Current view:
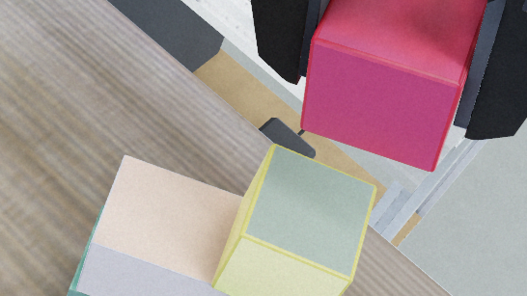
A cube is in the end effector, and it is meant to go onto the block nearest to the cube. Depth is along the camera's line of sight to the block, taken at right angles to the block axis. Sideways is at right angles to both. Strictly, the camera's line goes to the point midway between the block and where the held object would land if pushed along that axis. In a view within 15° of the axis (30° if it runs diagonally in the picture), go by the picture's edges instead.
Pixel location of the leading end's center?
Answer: [384, 104]
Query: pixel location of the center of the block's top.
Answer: [311, 208]
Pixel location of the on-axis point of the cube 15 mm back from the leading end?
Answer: [394, 60]
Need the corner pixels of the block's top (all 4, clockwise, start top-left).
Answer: [272, 140], [379, 184], [354, 282], [238, 234]
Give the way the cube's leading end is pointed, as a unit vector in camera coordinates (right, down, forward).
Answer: [-0.02, 0.60, 0.80]
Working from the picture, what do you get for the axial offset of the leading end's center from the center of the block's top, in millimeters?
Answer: 35.1
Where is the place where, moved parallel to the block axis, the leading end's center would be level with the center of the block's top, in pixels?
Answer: [331, 184]
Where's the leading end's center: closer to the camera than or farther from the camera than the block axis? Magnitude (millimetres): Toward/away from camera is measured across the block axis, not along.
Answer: 9.7 mm farther
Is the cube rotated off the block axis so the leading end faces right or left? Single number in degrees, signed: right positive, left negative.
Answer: 12
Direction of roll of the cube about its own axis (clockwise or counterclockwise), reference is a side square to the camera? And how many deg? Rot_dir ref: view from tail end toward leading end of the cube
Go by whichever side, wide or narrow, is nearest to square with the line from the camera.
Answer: 6° clockwise
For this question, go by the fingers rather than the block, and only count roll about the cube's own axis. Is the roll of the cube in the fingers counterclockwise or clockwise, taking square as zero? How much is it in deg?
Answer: 0°
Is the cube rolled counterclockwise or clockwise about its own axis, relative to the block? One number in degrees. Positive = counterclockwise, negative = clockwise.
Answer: -5
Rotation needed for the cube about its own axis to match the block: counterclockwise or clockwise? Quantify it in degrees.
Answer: 5° counterclockwise
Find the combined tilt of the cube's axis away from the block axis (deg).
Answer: 13
